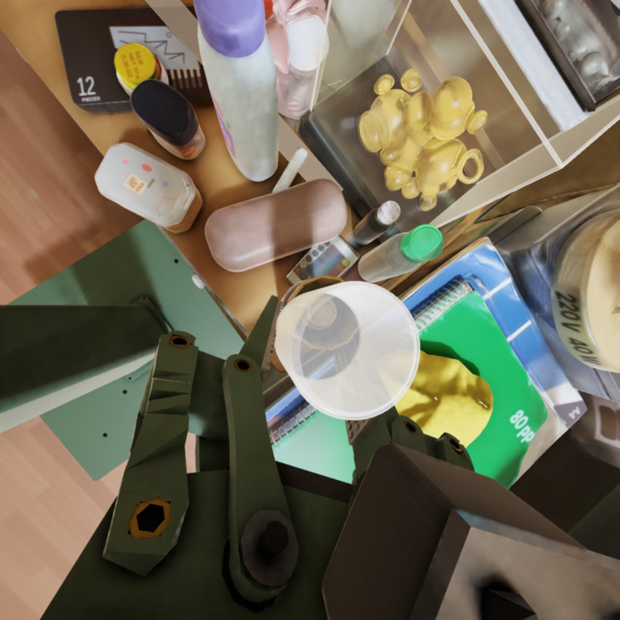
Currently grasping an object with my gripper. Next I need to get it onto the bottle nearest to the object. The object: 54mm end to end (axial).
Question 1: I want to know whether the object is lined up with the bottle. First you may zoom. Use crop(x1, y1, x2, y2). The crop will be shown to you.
crop(250, 210, 450, 410)
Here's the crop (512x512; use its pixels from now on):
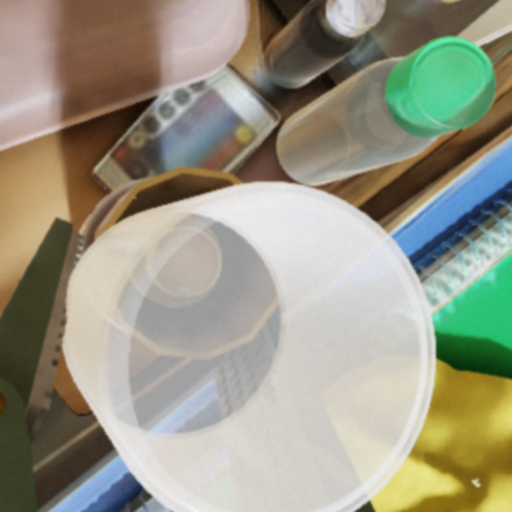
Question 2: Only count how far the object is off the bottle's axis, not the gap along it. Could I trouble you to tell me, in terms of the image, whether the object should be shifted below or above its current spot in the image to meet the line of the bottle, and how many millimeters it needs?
Above, 12 mm
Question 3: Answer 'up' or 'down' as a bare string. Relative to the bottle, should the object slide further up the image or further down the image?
up
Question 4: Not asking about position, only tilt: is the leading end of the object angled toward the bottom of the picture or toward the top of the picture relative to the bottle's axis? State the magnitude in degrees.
1° down
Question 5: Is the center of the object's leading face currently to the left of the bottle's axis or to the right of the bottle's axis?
Left
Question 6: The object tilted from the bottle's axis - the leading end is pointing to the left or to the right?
Left
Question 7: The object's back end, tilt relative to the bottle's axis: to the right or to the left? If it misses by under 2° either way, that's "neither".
Right
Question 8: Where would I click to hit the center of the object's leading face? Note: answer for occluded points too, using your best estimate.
[176, 322]
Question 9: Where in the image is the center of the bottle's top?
[194, 263]
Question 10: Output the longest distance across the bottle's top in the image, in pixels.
193
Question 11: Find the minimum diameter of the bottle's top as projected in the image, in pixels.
186
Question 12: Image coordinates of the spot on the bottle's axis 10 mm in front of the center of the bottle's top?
[204, 265]
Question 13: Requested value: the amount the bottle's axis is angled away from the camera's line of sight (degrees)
11
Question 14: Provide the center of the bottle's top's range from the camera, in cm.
14.1 cm
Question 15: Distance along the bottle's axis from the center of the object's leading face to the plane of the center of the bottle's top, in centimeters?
Unclear when looking along the axis: probably 0.1 to 1.6 cm. A look from the side would settle it.
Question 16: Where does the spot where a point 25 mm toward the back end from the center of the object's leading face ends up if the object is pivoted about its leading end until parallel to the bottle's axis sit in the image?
[201, 340]
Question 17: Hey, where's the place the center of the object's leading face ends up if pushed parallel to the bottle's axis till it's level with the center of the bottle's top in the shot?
[173, 320]
